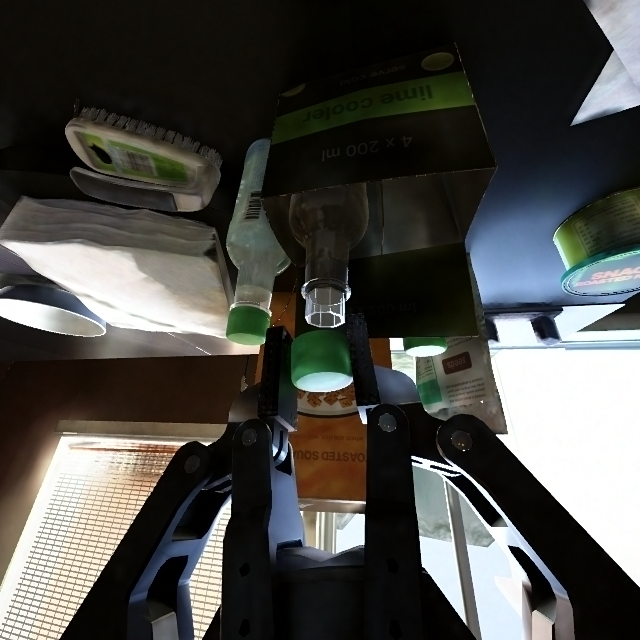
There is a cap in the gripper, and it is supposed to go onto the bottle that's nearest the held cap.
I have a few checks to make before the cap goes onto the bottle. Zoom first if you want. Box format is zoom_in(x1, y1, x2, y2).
zoom_in(240, 230, 430, 420)
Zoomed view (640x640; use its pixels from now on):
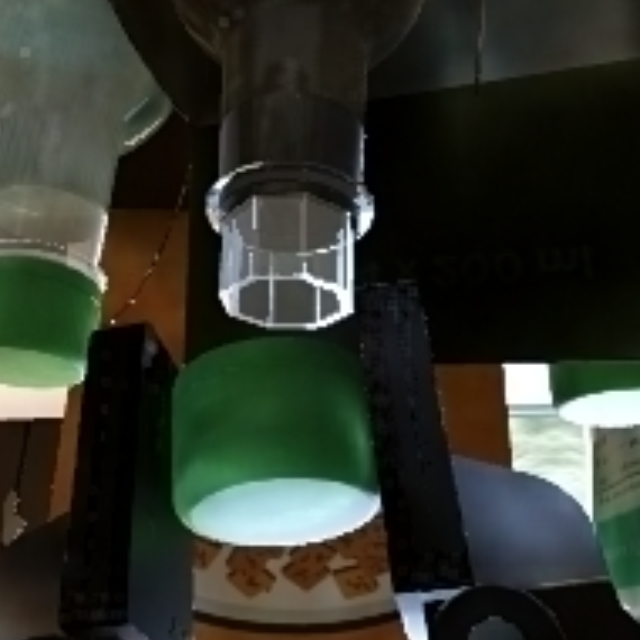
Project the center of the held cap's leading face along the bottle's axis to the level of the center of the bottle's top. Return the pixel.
(277, 264)
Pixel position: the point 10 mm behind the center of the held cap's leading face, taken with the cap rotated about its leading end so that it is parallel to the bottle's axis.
(269, 464)
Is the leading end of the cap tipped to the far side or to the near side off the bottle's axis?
far side
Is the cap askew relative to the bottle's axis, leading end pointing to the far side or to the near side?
far side
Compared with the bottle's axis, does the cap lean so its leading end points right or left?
left
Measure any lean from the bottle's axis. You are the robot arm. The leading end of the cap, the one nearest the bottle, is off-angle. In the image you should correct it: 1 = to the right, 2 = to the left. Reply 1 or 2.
1
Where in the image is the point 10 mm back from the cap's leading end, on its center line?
(277, 459)
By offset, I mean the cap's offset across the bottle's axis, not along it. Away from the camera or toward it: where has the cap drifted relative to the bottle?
Toward it
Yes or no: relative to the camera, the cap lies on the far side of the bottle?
No
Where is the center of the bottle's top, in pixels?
(286, 303)
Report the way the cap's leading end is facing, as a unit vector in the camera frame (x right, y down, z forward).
[-0.05, -0.83, 0.56]
